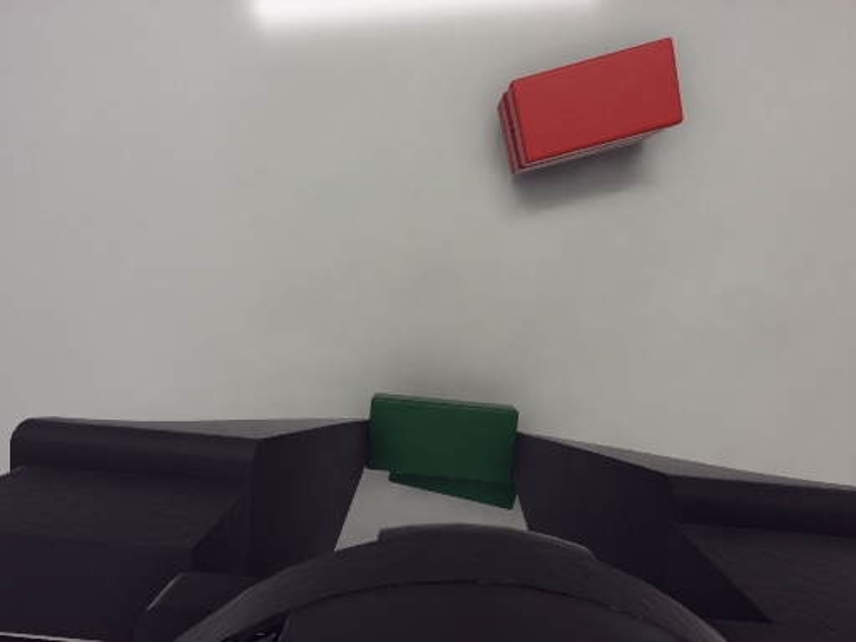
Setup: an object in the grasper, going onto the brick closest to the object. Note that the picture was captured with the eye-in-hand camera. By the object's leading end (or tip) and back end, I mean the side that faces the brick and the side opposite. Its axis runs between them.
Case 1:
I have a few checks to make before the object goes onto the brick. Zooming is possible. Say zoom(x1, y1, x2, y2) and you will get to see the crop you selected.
zoom(260, 280, 570, 590)
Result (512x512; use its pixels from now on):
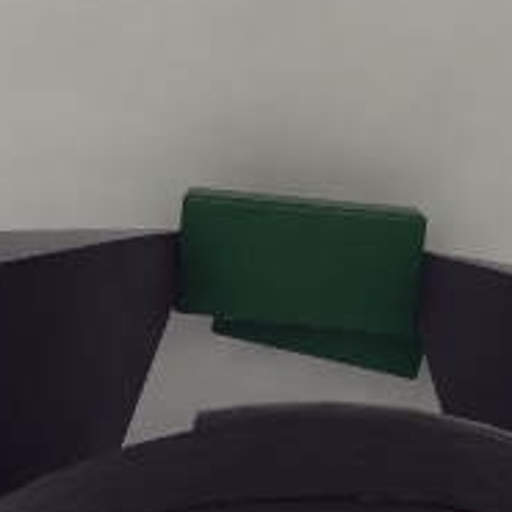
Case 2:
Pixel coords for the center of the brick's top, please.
x=326, y=311
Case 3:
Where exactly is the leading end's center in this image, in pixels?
x=298, y=253
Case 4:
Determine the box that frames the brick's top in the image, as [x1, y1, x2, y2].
[207, 235, 448, 384]
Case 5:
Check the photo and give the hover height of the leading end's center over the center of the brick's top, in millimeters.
7 mm
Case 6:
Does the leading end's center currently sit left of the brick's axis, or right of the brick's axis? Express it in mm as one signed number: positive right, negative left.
-5
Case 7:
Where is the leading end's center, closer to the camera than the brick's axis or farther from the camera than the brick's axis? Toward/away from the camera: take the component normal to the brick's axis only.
Closer
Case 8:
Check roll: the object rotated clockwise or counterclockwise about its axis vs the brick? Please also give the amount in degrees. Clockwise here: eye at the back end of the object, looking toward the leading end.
Counterclockwise, 9°
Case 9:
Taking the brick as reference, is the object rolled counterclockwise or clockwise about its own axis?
Counterclockwise
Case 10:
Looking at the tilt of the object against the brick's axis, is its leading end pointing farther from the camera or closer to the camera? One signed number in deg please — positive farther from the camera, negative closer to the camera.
6
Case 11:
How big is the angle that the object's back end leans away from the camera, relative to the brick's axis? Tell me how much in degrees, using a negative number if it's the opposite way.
-6
